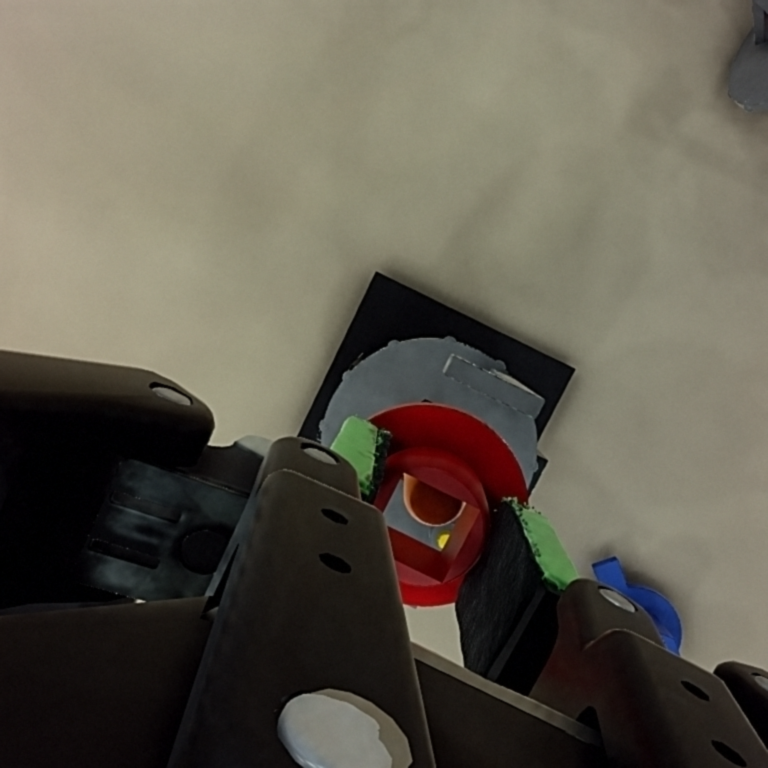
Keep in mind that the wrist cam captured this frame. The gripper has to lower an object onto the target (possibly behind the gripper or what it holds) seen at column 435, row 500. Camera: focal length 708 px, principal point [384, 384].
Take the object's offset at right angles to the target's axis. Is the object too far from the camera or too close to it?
Too close to the camera, by 3.1 mm.
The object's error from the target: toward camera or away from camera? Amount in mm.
Toward camera, 3.1 mm.
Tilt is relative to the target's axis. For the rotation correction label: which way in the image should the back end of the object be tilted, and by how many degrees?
Right, 2°
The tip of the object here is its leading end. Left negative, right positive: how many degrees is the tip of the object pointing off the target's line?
2°
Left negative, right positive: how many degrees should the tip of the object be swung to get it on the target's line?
-2°
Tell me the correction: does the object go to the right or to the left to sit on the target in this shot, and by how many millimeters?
To the right, 2.5 millimeters
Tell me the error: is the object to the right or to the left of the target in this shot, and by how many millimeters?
To the left, 2.5 millimeters
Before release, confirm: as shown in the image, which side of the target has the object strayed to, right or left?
Left
